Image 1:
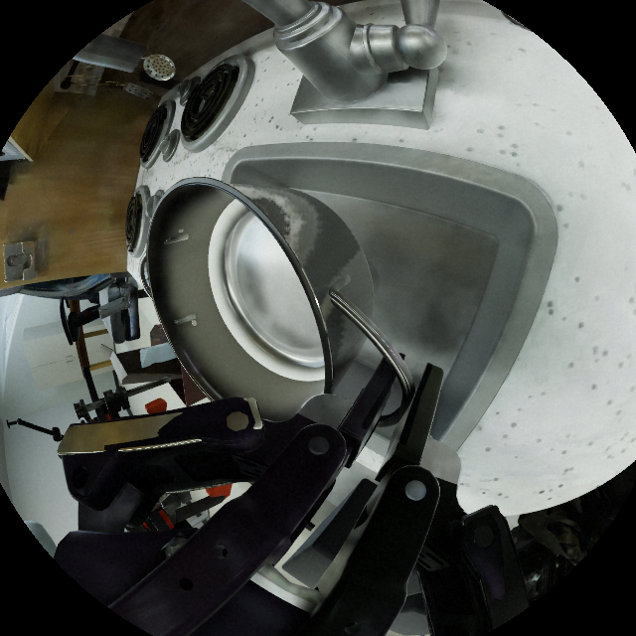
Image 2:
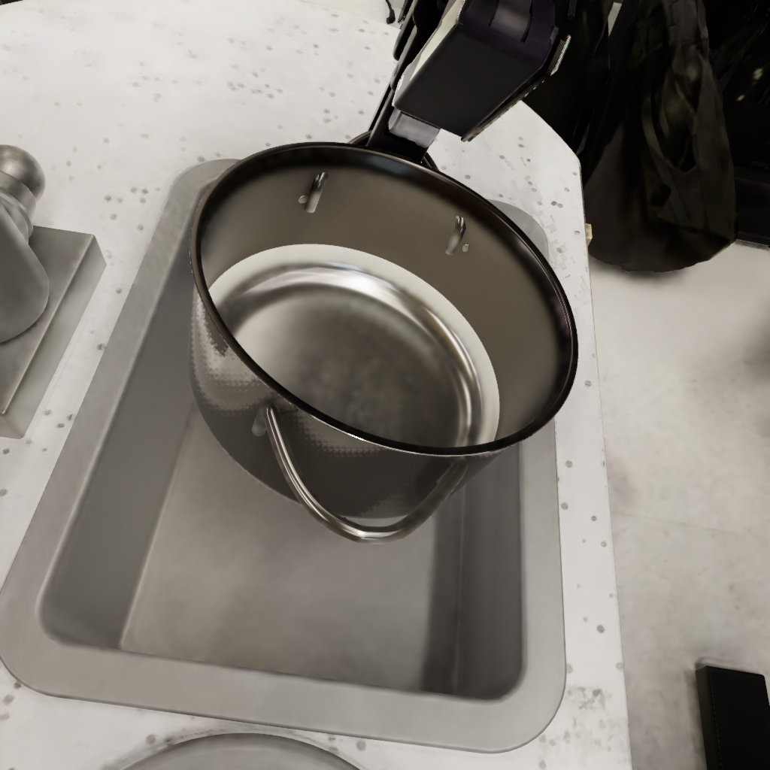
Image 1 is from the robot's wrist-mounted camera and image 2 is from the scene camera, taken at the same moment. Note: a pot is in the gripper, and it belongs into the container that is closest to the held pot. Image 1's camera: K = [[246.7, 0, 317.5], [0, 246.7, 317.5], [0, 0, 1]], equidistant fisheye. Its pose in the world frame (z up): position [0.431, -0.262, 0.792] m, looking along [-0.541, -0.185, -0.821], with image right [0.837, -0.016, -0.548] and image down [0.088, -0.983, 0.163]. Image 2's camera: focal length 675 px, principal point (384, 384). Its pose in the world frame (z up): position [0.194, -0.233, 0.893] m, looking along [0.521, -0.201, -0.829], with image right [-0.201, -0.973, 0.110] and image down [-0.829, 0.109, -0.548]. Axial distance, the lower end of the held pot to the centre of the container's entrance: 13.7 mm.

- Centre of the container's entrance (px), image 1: (314, 281)
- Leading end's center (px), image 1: (286, 285)
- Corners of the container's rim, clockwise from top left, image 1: (234, 161), (540, 210), (425, 461), (207, 323)
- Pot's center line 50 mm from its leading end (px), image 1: (222, 318)
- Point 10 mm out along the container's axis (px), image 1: (304, 281)
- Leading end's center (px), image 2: (343, 384)
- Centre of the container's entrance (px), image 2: (331, 380)
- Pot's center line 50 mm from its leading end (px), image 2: (387, 299)
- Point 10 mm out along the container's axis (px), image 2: (332, 366)
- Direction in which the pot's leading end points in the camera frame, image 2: [-0.34, 0.56, 0.75]
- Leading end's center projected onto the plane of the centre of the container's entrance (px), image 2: (341, 403)
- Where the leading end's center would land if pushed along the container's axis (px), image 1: (299, 284)
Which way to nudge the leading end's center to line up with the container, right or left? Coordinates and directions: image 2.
Left
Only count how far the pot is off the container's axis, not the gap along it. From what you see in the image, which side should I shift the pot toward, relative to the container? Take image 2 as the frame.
The left
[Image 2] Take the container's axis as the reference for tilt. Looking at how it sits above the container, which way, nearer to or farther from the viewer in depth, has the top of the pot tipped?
Away from the viewer
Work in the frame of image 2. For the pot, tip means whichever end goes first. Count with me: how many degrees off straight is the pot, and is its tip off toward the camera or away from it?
4 degrees, toward the camera.
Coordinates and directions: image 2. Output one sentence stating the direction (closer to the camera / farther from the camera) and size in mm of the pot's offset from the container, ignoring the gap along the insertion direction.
The pot is 10.4 mm closer to the camera.
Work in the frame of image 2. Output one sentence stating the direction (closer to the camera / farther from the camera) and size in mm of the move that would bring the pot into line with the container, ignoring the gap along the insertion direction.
Move it 10.4 mm farther from the camera.
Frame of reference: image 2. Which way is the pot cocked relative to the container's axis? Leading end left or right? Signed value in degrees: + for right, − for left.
-14
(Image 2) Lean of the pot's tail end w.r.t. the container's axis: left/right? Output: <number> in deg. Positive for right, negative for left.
14
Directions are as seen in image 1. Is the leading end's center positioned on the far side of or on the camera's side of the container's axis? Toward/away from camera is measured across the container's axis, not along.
Far side
